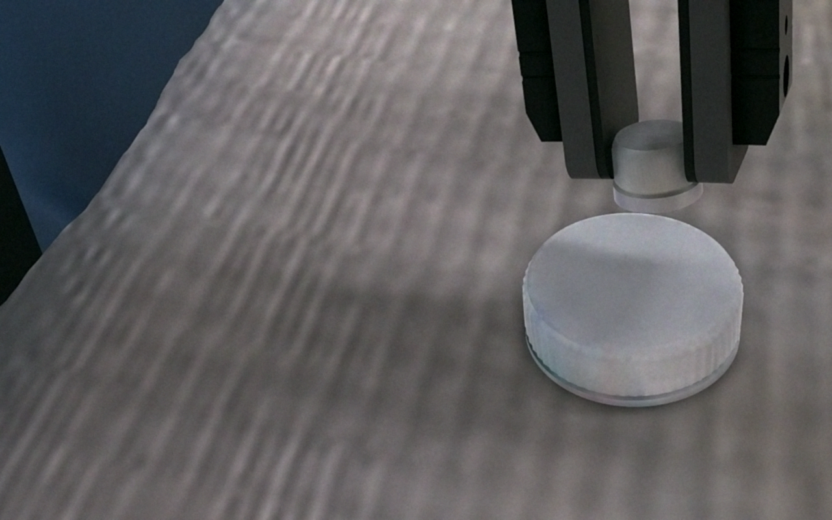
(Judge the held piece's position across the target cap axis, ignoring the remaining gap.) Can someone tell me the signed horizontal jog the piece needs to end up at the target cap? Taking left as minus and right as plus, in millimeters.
-4.0 mm
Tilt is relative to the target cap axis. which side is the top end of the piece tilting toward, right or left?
left
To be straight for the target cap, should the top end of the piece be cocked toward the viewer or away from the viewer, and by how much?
Toward the viewer, 12°
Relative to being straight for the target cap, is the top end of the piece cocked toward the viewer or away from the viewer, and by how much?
Away from the viewer, 12°
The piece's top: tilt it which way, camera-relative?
Toward the camera.
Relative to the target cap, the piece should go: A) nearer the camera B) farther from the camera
B
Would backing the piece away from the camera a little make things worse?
No
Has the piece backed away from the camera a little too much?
No
